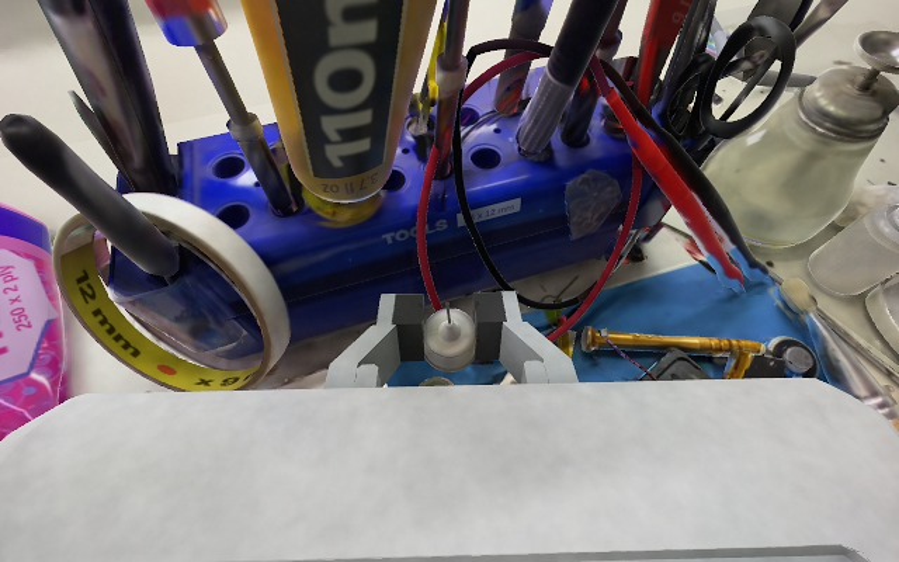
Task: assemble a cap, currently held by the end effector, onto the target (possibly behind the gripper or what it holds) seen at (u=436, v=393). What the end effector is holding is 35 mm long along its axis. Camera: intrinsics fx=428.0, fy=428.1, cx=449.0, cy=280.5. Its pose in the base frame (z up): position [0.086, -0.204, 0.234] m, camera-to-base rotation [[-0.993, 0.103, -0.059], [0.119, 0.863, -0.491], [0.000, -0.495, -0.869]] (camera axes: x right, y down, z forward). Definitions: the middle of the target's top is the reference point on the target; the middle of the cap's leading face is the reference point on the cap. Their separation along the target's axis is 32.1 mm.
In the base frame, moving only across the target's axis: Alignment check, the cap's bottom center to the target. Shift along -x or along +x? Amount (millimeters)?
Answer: +x, 6.6 mm
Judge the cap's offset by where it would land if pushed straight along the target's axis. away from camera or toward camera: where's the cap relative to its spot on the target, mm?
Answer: away from camera, 8.1 mm
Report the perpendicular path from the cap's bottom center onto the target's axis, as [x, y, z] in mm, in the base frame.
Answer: [6.6, 7.7, 0.0]
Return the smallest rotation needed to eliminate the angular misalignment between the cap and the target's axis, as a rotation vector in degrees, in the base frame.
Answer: [0, 0, 0]
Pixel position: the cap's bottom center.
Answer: [449, 345]
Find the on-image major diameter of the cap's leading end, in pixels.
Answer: 56 px
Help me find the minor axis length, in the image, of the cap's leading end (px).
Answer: 52 px
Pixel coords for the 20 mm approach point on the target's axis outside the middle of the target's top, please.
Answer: [434, 378]
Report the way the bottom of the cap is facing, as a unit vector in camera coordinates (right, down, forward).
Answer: [0.00, 0.49, 0.87]
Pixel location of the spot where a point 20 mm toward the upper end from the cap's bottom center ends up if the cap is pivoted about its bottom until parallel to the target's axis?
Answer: [449, 321]
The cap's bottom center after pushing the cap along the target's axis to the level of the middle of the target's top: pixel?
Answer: [449, 373]
